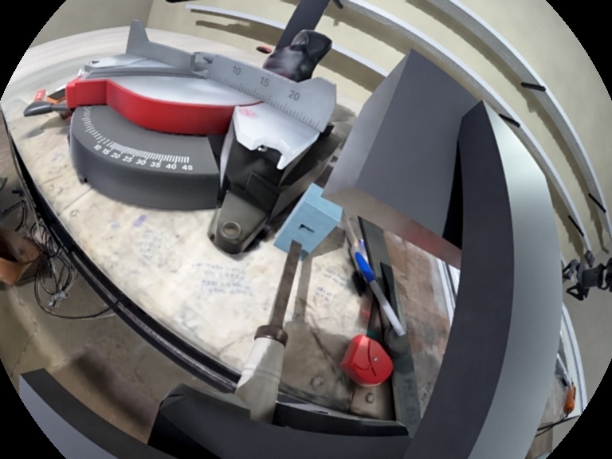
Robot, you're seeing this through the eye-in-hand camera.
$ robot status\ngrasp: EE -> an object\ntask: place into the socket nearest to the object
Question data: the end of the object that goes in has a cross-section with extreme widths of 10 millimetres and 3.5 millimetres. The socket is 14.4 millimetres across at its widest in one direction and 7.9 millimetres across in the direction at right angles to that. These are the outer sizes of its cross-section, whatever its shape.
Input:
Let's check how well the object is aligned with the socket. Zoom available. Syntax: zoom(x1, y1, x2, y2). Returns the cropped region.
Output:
zoom(260, 180, 360, 280)
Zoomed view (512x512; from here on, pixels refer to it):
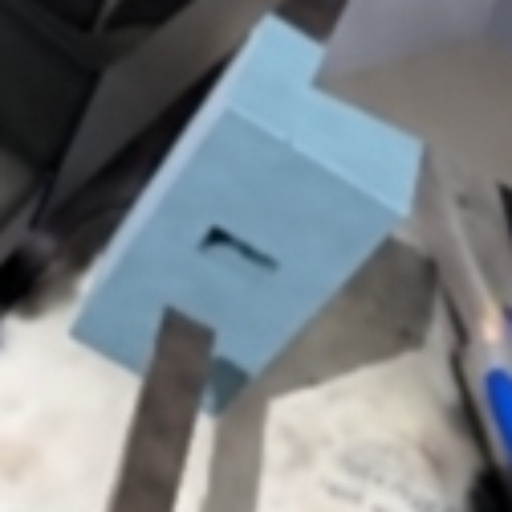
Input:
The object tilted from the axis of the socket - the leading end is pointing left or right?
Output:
Left
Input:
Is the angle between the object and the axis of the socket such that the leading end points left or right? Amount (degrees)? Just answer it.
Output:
4° left
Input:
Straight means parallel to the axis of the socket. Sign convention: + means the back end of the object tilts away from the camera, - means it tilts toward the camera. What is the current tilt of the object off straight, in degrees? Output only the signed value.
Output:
-6
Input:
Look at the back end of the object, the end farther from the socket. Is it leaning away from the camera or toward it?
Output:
Toward it
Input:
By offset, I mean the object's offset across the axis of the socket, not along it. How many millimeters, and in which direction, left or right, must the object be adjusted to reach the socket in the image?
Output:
3.8 mm, right
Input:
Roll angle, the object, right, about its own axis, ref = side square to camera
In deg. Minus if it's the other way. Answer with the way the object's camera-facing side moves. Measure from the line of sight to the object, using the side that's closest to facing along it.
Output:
16
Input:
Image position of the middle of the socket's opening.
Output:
(237, 256)
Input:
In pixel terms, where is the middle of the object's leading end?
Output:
(191, 318)
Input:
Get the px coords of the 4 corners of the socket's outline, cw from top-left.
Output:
(213, 223), (280, 263), (259, 288), (194, 249)
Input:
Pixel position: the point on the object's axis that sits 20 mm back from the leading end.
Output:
(169, 398)
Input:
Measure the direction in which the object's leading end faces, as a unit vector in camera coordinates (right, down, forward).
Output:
[0.15, -0.60, 0.79]
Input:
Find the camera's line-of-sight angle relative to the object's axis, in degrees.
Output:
41
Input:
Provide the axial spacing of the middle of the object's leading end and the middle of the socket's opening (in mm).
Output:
18.0
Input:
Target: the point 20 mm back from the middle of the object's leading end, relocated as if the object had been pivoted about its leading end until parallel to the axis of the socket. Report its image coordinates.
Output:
(158, 403)
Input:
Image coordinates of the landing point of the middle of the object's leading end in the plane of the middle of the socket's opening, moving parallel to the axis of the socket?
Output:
(217, 251)
